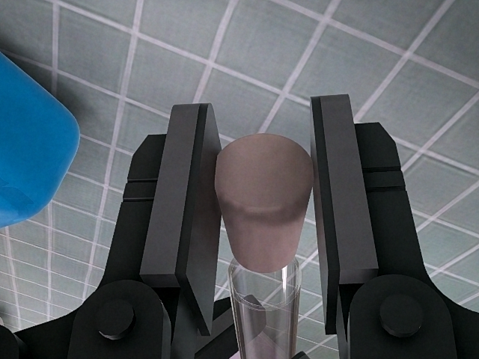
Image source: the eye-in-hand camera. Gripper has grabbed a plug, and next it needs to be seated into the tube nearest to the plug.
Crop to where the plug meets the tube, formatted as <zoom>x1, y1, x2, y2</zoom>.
<zoom>150, 120, 370, 340</zoom>
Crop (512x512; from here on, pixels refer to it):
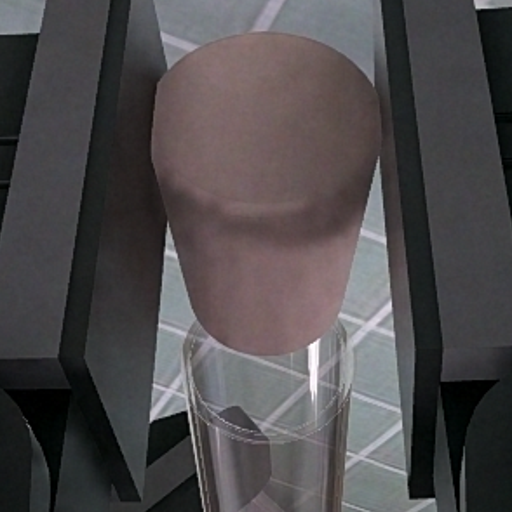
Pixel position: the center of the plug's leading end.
(266, 290)
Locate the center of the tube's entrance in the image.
(266, 357)
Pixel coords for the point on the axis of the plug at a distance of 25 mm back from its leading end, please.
(263, 133)
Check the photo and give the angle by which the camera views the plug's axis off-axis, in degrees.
31°
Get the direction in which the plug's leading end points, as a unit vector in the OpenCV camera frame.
[0.05, 0.63, 0.78]
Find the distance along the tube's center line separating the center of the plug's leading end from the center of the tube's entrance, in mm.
14.2 mm
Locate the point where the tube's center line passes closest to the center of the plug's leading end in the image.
(264, 291)
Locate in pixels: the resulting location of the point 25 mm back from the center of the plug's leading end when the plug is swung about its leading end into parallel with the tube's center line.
(260, 137)
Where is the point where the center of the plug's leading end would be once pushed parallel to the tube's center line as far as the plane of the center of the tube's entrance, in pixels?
(268, 356)
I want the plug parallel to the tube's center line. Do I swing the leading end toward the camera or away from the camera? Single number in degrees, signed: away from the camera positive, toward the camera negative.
1
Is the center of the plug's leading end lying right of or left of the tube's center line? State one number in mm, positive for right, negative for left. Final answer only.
0.2
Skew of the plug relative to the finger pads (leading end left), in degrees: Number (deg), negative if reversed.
4
